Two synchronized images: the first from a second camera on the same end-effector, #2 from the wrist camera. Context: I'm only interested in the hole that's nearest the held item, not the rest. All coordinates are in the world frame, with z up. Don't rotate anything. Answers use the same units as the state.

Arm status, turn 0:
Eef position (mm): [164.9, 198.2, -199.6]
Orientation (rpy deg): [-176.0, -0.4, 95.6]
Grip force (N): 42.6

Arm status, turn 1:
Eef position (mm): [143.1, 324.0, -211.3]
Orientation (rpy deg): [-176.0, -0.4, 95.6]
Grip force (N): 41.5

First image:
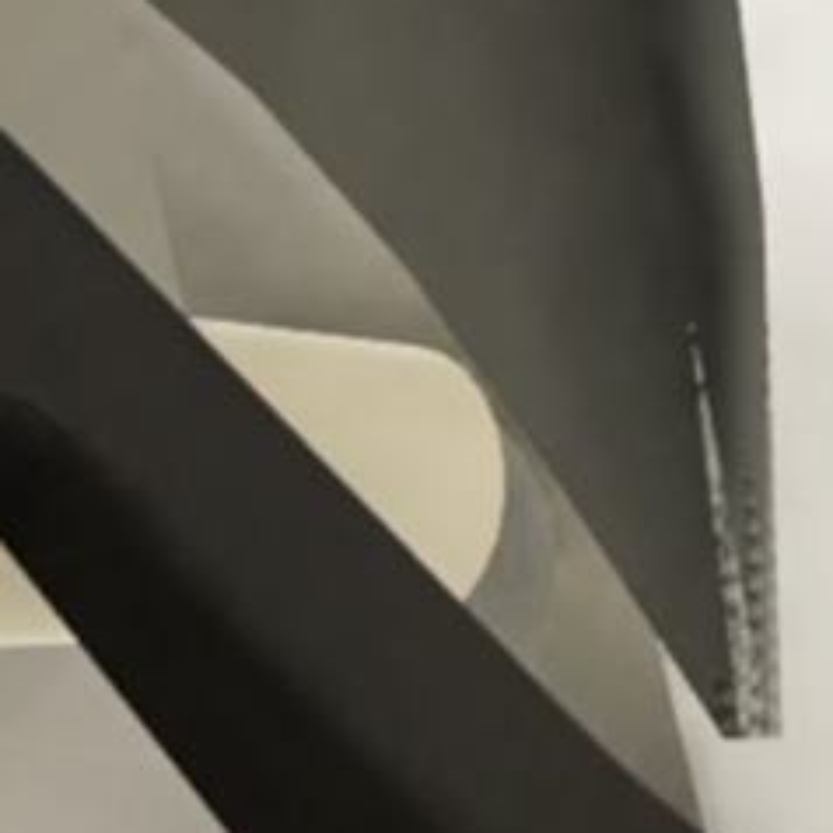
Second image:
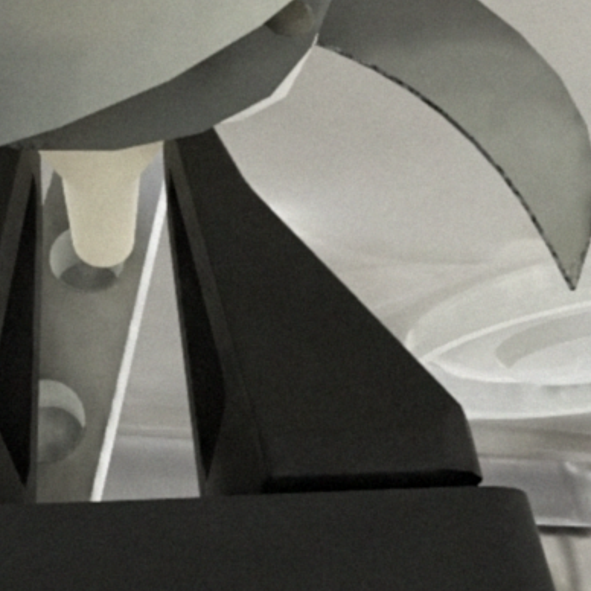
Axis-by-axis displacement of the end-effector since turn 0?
[-21.8, 125.8, -11.7]
